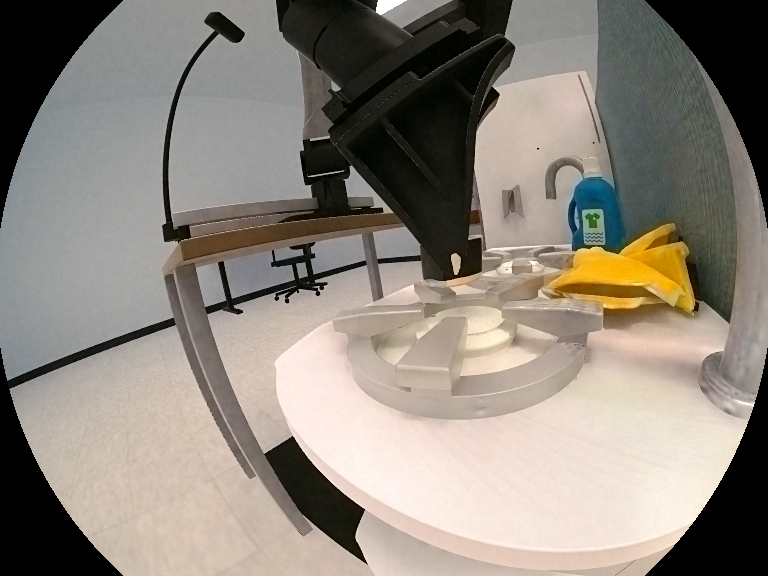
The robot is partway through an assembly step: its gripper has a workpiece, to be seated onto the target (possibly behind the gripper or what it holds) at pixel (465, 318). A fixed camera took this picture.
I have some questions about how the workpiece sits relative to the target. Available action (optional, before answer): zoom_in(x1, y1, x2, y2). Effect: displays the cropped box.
zoom_in(390, 230, 550, 390)
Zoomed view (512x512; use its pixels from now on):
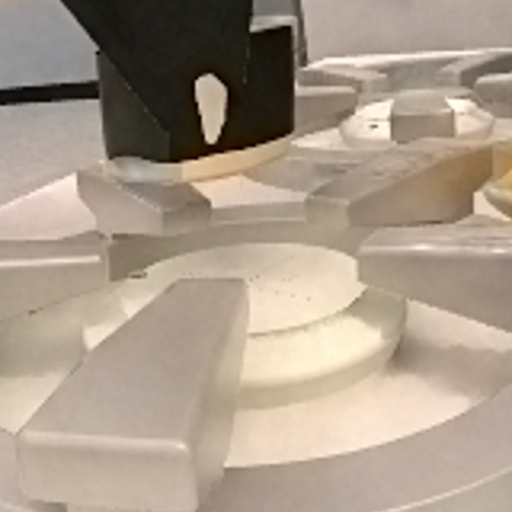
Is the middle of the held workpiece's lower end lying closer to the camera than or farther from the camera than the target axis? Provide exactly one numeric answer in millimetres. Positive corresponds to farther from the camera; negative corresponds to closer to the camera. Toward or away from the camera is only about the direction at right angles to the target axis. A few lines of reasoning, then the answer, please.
Lower end at (198, 164), target at (242, 282)
Gap along the axis ≈ 19.0 mm
Pushed straight on, it lands at (208, 269)
Its miss has a component of 15.9 px farther from the camera
Scale that way ≈ 1.92 px/mm
Offset = 15.9 / 1.92 = 8.3 mm
So: 8.3
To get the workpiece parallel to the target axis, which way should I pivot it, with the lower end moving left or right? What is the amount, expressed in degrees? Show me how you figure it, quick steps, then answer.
Lower end at (198, 164)
10 mm back along its center line: (189, 107)
If it were straight, that would be at (191, 107)
The difference has a component of 1.4 px left
At about 5.84 px/mm, that's 1.4 / 5.84 = 0.2 mm
Its top leans asin(0.2 / 10) = 1° that way, so its lower end points right
So: 1° left
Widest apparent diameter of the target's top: 253 px
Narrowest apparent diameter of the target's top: 89 px
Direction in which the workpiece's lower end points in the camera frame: [0.18, 0.97, 0.17]
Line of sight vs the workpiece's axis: 79°
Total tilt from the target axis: 2°
